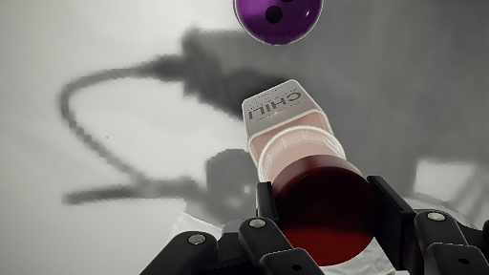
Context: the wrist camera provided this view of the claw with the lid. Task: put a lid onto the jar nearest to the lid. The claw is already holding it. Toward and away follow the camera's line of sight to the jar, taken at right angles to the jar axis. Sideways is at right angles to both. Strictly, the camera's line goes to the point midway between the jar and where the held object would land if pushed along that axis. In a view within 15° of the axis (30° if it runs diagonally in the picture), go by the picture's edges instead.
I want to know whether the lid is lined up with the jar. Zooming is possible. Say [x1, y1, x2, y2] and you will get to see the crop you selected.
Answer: [200, 65, 410, 275]
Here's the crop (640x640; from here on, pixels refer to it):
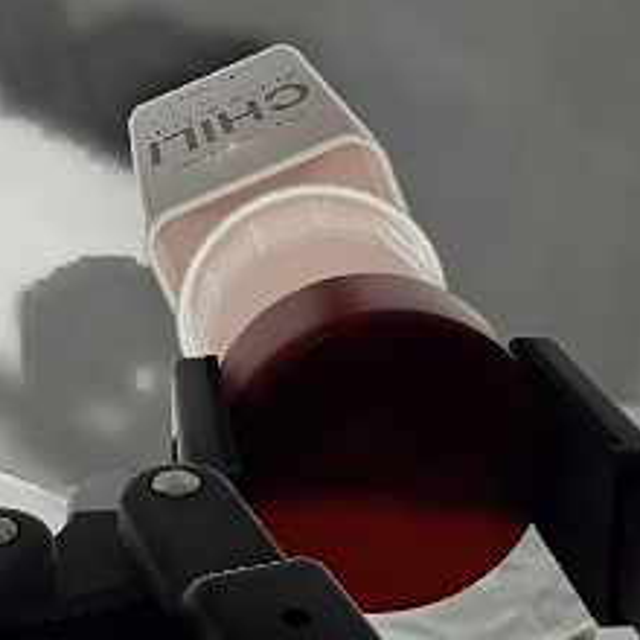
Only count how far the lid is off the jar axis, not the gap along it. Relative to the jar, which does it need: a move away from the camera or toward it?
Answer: toward
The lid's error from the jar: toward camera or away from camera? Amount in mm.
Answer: Away from camera, 8 mm.
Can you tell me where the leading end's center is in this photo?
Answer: (362, 421)
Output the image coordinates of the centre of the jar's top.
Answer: (328, 349)
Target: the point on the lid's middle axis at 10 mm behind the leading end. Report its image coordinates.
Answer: (377, 454)
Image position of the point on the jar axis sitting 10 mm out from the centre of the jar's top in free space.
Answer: (342, 380)
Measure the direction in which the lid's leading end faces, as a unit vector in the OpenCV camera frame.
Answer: [-0.02, -0.27, 0.96]
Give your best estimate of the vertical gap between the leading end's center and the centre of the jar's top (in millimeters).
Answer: 9 mm
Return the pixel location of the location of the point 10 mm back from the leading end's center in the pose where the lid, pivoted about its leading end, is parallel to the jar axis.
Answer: (378, 458)
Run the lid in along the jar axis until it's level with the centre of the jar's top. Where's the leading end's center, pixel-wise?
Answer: (349, 392)
